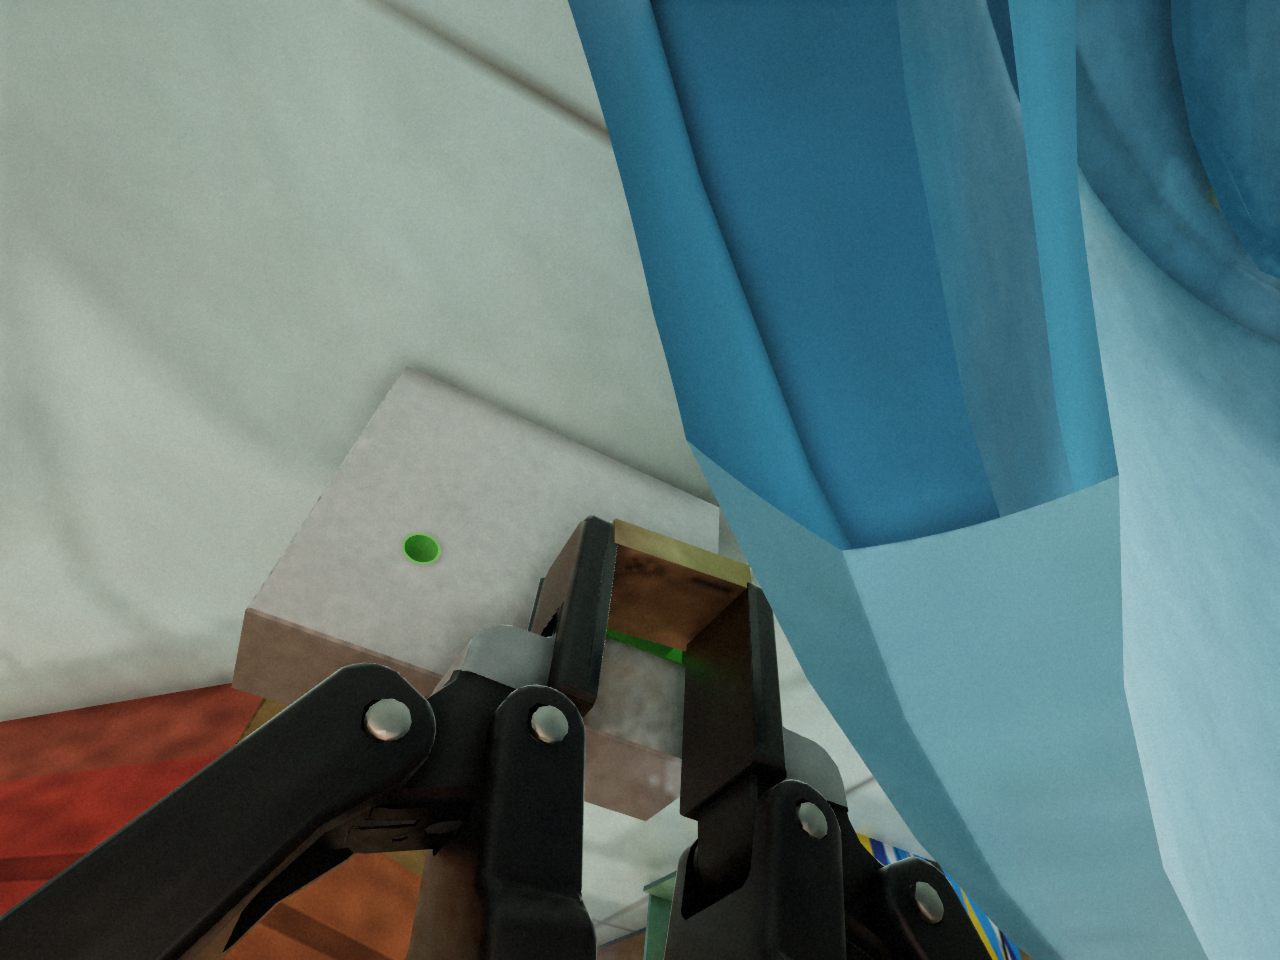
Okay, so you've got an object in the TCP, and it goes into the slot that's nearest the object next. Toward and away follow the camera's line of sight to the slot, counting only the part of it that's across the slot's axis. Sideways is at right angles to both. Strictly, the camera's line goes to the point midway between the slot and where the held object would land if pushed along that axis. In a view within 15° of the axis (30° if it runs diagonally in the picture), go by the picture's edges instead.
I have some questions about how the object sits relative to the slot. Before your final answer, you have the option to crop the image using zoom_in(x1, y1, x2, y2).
zoom_in(490, 500, 760, 770)
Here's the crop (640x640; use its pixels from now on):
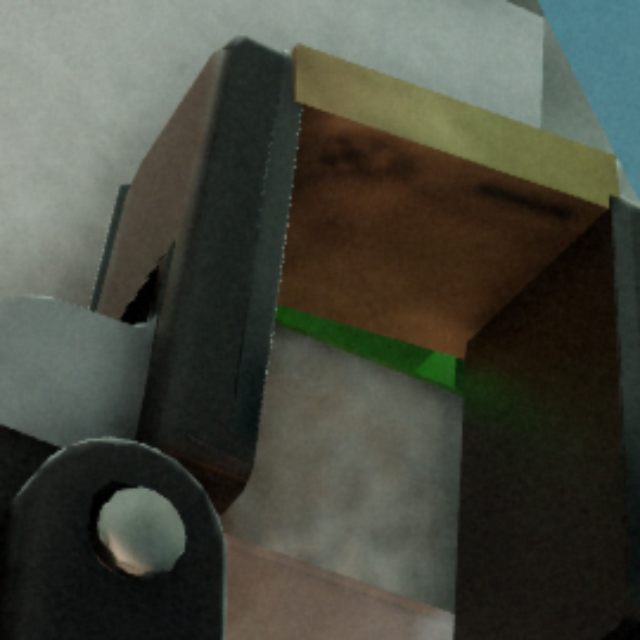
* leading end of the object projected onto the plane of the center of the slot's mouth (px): (298, 310)
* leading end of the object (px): (318, 287)
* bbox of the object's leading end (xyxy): [161, 213, 462, 359]
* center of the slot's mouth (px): (310, 300)

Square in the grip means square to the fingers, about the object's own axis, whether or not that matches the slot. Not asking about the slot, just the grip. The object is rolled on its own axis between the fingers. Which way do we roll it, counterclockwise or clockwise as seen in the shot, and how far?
Clockwise, 7°

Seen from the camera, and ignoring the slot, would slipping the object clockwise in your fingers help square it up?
Yes
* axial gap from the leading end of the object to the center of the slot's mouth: 3.8 mm

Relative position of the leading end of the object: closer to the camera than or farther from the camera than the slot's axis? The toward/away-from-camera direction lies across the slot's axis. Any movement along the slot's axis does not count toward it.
closer

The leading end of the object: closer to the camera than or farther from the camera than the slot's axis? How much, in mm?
closer, 1.7 mm
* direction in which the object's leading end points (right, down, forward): [-0.47, 0.62, 0.63]

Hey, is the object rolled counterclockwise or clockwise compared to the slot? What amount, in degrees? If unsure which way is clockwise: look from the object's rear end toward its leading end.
counterclockwise, 7°

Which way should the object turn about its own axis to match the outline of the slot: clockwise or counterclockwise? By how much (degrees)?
clockwise, 7°
